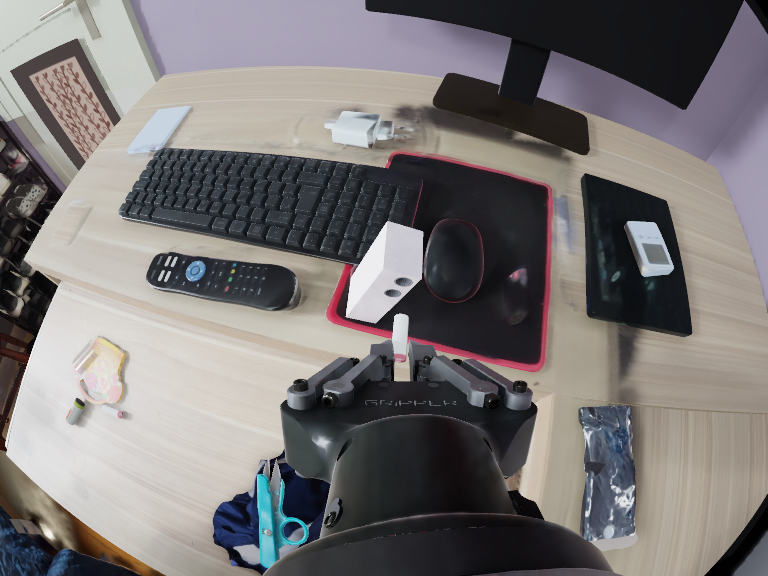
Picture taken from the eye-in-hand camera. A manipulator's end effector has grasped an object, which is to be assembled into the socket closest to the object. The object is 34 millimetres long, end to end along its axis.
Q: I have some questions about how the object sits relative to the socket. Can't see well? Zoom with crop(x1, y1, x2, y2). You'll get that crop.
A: crop(340, 260, 460, 380)
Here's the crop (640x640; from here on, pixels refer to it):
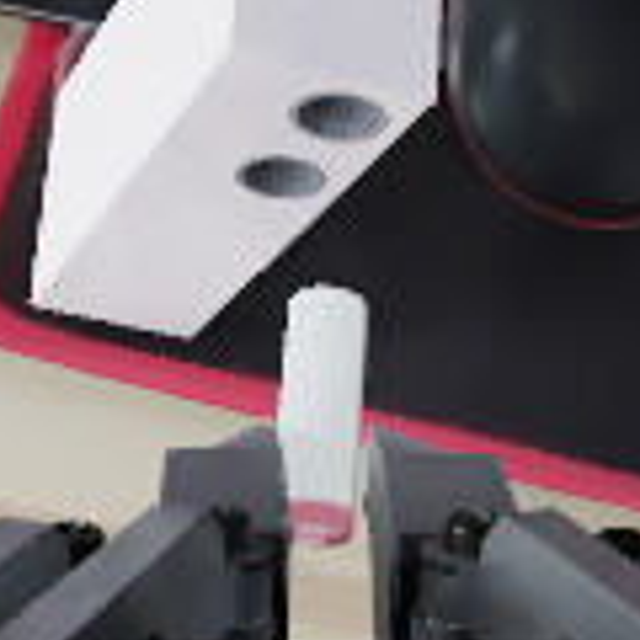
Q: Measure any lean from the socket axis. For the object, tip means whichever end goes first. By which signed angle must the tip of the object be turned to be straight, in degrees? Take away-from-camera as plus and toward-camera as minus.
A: -7°
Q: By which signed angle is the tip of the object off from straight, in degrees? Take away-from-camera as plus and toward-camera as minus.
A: +7°
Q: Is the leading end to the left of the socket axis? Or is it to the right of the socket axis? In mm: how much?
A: 0.1 mm right
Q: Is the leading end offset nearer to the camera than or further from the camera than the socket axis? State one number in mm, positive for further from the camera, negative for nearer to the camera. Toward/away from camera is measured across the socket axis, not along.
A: +0.2
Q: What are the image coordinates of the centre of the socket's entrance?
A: (338,117)
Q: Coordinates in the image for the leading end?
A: (328,297)
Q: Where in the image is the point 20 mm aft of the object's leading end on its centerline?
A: (317,440)
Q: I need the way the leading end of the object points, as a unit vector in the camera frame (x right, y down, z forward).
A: [0.09, -0.83, 0.55]
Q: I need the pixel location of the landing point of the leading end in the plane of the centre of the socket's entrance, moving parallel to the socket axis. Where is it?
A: (339,118)
